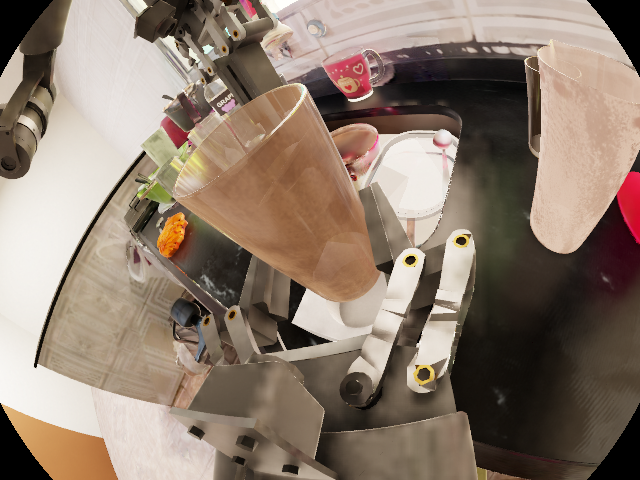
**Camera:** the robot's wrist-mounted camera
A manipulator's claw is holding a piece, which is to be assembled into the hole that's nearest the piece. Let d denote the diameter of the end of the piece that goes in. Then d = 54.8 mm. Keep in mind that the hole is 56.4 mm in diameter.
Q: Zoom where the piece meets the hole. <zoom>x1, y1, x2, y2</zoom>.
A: <zoom>120, 60, 450, 390</zoom>
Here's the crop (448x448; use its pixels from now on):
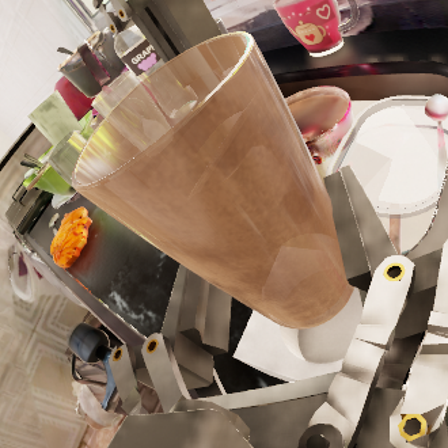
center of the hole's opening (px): (325, 313)
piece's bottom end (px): (307, 281)
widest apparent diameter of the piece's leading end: 102 px
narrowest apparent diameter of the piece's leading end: 83 px
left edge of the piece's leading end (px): (262, 292)
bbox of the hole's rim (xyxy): [279, 269, 376, 363]
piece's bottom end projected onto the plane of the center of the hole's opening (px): (325, 303)
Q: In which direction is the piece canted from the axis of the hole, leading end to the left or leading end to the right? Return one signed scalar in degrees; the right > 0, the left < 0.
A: 1
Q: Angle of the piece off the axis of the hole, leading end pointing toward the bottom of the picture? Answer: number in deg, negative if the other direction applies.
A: 0
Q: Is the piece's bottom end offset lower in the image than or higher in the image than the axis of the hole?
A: higher
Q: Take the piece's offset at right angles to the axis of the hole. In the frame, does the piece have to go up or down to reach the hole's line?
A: It has to go down in the frame.
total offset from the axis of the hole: 6.2 mm
